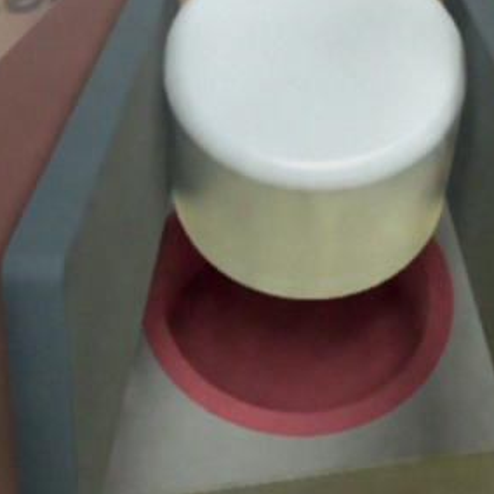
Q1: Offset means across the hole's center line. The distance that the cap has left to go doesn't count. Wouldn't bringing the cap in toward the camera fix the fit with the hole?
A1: No
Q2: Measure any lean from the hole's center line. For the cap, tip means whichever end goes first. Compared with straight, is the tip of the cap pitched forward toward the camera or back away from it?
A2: The tip is pitched back away from the camera.
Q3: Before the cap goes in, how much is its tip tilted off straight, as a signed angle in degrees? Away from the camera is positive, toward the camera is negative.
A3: +4°
